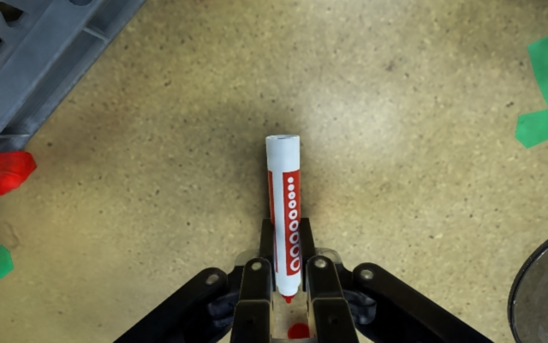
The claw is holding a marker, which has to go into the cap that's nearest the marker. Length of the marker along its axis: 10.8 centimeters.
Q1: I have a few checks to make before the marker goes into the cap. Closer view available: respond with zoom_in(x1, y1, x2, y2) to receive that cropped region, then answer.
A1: zoom_in(220, 203, 360, 343)
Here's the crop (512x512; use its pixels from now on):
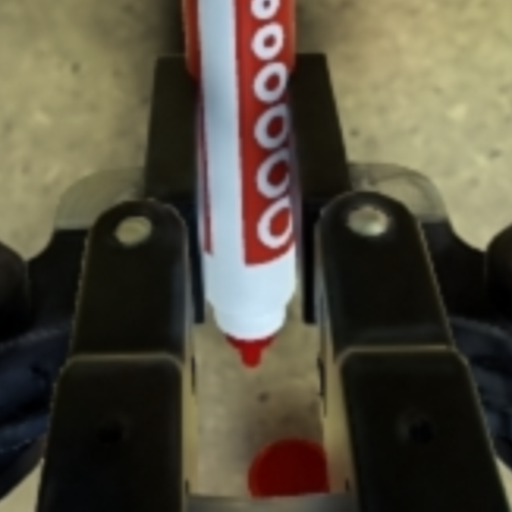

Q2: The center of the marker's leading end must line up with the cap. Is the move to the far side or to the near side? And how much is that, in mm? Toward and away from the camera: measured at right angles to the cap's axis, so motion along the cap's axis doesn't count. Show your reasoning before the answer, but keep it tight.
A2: Leading end at (251, 360), cap at (291, 473)
Gap along the axis ≈ 24.1 mm
Pushed straight in, it lands at (274, 473)
Its miss has a component of 4.4 px to the far side
Scale that way ≈ 4.65 px/mm
Offset = 4.4 / 4.65 = 0.9 mm
Final answer: 0.9 mm to the near side

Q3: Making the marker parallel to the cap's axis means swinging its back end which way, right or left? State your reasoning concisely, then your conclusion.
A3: Leading end at (251, 360)
50 mm back along its center line: (241, 108)
If it were straight, that would be at (199, 103)
The difference has a component of 40.6 px right
At about 6.04 px/mm, that's 40.6 / 6.04 = 6.7 mm
Its back end leans asin(6.7 / 50) = 8° that way, so its leading end points left
Final answer: left

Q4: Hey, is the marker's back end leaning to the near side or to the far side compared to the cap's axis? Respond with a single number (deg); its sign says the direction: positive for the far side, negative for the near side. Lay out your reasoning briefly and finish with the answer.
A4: If it were straight, the marker would be seen about 51° from end-on
It's seen about 46° from end-on
Its back end leans 51 - 46 = 5° to the near side, so its leading end points to the far side
Final answer: -5
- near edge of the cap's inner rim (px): (298, 505)
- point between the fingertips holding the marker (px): (242, 100)
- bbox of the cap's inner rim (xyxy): [256, 443, 327, 506]
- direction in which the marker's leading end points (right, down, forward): [0.05, 0.96, 0.26]
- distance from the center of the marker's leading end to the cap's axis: 3.2 mm
